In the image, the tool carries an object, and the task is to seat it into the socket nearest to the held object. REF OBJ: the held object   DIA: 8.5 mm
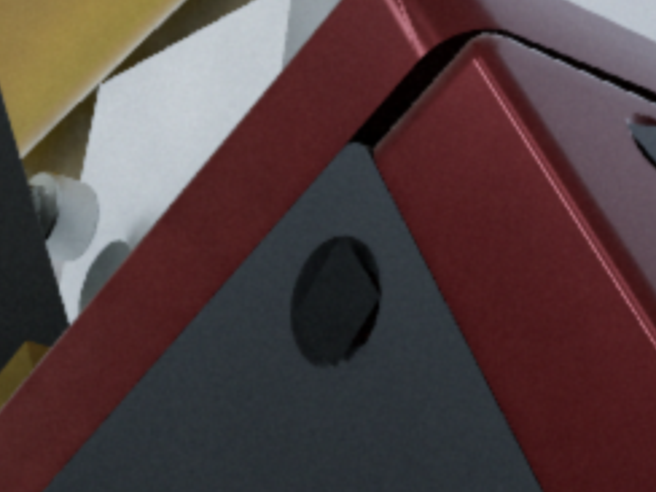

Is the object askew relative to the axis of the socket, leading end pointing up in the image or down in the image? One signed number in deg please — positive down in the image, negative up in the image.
-6
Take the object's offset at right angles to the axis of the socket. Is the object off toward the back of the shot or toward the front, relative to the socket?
Toward the front
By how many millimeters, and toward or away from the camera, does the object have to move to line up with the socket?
2.0 mm away from the camera.
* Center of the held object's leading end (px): [77, 223]
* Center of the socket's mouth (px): [105, 285]
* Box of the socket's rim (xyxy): [78, 240, 132, 332]
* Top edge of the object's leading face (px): [89, 184]
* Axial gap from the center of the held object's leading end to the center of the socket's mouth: 6.7 mm
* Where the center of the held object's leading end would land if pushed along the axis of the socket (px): [130, 246]
